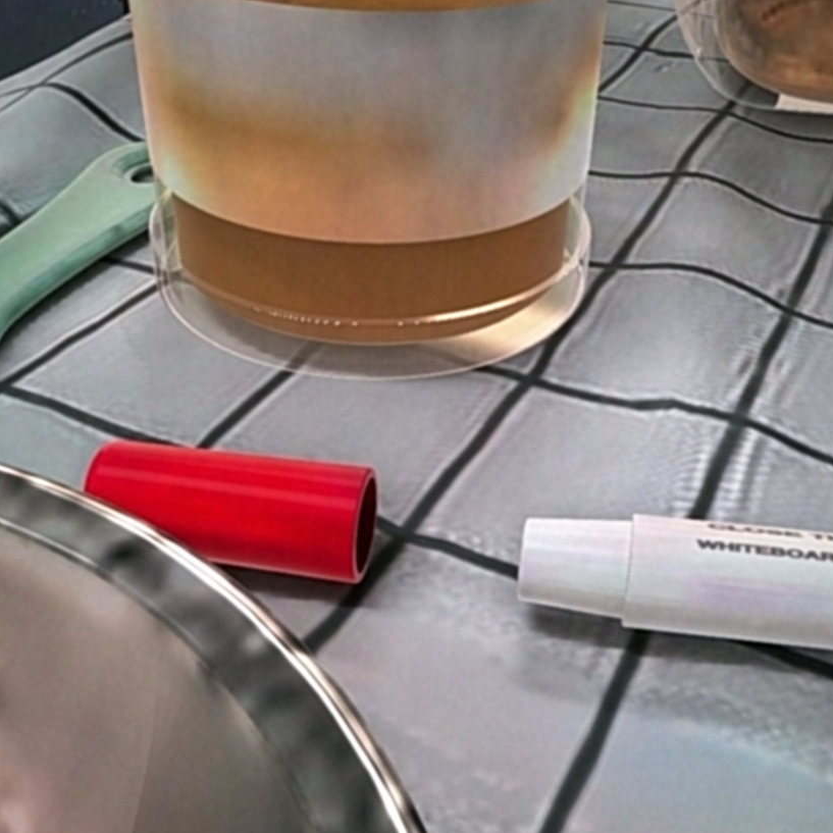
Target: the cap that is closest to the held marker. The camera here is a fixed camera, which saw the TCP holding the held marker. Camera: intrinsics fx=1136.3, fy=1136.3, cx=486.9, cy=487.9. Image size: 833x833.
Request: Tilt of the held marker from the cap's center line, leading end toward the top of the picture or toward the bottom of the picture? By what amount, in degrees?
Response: 1° down
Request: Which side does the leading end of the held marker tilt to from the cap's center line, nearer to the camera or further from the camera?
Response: Further
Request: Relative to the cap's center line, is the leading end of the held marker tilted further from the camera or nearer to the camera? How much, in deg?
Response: 2° further
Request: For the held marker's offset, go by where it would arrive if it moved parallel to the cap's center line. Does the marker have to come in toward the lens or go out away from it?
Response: out
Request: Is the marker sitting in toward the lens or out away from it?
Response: in
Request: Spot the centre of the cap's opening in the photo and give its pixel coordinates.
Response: [366, 525]
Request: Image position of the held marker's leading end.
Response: [522, 558]
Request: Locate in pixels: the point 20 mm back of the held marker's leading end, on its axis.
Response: [672, 574]
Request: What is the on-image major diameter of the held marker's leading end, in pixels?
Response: 83
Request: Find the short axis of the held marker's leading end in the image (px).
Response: 6
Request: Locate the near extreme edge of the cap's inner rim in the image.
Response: [357, 523]
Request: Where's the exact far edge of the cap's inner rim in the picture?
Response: [374, 526]
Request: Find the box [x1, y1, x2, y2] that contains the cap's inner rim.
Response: [355, 477, 376, 573]
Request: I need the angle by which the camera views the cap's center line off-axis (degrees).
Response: 80
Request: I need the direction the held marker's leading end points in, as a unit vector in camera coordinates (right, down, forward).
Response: [-0.99, -0.10, 0.11]
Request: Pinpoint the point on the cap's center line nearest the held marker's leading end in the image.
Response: [524, 545]
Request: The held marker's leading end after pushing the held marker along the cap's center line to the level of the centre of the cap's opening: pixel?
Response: [361, 537]
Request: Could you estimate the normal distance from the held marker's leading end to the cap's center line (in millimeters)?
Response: 3
